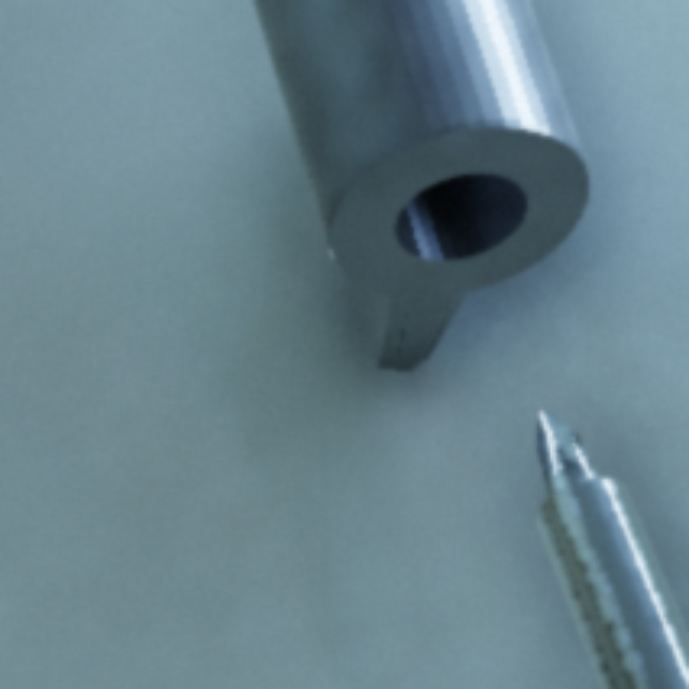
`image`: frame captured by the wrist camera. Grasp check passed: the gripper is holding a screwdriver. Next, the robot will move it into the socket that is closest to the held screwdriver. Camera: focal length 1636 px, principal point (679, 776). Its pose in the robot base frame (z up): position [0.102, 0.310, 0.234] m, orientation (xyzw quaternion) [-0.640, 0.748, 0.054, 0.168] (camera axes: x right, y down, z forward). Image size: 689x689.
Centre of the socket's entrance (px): (461, 218)
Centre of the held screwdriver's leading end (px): (544, 412)
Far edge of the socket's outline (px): (474, 255)
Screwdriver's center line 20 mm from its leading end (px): (610, 580)
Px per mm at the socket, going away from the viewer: 5.8
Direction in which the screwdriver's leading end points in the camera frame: [-0.34, -0.87, 0.34]
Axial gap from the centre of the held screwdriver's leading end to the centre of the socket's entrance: 23.8 mm
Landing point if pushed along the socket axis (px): (477, 210)
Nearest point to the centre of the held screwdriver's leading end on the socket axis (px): (528, 420)
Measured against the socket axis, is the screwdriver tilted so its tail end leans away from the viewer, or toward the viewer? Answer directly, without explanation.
Toward
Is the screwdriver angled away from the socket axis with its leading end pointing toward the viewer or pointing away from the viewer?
Away
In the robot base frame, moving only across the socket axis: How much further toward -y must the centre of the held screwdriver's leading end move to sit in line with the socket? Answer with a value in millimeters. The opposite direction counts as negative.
-1.8
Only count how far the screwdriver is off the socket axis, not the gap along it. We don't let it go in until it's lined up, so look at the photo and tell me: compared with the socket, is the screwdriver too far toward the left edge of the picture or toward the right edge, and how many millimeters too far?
Toward the right edge, 1.7 mm
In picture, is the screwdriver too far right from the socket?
Yes
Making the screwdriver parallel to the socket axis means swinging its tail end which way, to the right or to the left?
Left
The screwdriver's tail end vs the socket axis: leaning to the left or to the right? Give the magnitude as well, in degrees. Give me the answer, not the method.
Right, 2.7°
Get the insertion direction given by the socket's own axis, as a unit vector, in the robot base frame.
[0.98, 0.20, 0.00]
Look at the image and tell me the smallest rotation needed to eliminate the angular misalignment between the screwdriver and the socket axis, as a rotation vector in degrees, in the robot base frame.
[1, -5, -4]
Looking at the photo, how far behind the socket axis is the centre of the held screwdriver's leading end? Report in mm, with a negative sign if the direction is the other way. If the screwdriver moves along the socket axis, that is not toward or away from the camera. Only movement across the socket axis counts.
-0.4
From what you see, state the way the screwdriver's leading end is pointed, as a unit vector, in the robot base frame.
[0.96, 0.27, -0.10]
